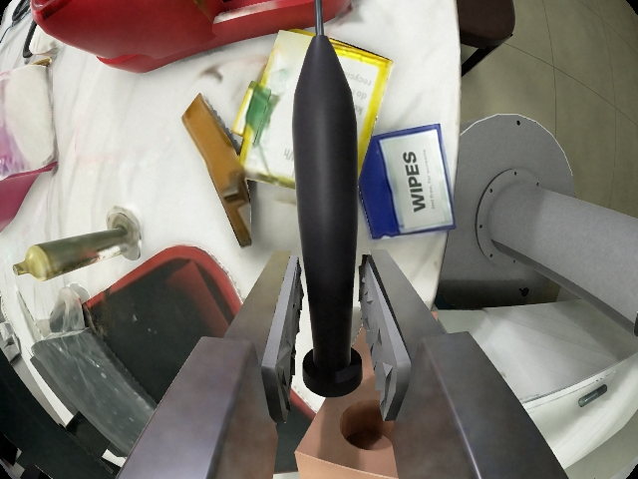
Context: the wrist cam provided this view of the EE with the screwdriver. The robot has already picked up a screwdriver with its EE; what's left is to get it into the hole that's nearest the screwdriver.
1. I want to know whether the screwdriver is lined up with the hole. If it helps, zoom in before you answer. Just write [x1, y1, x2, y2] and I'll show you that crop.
[150, 109, 520, 479]
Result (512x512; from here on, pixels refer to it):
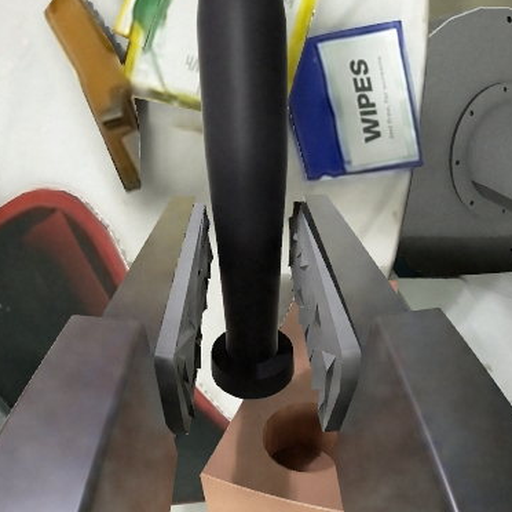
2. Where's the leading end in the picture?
(252, 374)
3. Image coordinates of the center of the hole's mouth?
(307, 435)
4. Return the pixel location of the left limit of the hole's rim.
(262, 432)
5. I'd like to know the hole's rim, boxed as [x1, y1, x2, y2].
[262, 402, 352, 472]
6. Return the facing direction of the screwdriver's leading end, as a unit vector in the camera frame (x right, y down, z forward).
[0.05, 0.95, 0.31]
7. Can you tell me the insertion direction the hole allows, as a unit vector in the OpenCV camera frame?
[0.03, 0.96, 0.29]
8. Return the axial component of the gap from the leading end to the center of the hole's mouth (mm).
21.0 mm
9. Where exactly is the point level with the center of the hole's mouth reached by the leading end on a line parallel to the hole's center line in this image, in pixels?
(252, 425)
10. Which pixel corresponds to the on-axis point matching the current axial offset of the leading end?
(316, 384)
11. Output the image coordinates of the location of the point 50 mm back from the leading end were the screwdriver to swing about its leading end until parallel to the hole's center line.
(252, 161)
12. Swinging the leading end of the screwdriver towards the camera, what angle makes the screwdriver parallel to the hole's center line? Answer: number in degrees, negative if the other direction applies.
1
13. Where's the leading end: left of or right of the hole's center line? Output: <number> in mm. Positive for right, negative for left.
-14.8
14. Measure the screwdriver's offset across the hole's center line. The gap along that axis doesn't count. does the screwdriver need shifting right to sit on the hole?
yes
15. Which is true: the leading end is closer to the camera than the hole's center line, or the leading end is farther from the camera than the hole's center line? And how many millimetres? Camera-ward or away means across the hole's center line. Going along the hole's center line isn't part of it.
Farther, 2.2 mm
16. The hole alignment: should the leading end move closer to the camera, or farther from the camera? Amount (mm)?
Closer, 2.2 mm
